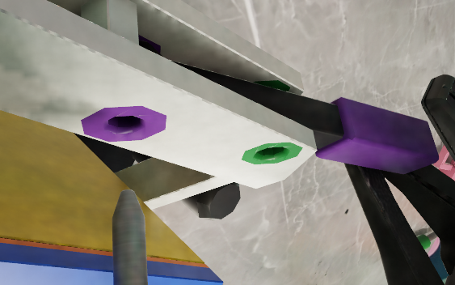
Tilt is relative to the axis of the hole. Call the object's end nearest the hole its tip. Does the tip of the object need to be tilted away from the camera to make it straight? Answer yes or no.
yes
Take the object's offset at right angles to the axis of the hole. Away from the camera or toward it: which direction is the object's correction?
Away from the camera.
